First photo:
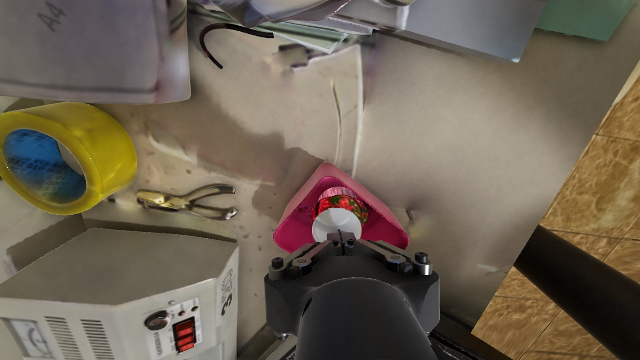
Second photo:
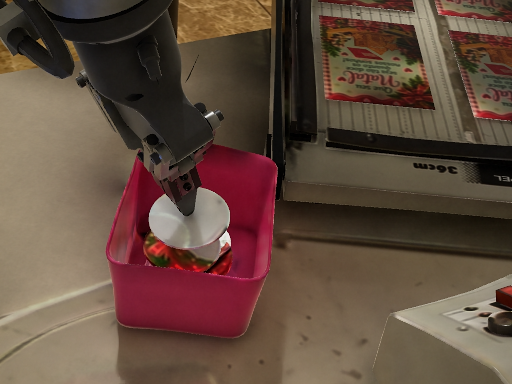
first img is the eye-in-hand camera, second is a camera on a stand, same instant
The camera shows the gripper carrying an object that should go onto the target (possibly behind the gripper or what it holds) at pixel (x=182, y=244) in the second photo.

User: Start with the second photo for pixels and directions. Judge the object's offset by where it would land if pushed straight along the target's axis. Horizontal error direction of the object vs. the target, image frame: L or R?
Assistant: R
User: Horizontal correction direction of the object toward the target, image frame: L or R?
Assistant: L
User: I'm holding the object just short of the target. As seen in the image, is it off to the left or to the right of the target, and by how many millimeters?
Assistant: To the right, 4 mm
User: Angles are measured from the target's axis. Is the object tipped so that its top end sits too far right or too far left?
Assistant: left
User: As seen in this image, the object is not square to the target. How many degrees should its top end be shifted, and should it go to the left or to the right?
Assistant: 5 degrees, to the right
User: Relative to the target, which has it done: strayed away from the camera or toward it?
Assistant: toward
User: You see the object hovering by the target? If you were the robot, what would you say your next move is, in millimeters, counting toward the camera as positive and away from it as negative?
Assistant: -6 mm
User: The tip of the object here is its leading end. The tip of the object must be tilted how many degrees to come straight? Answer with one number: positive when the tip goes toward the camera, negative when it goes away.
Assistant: +6°
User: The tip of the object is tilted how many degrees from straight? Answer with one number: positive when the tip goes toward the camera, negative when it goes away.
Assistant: -6°
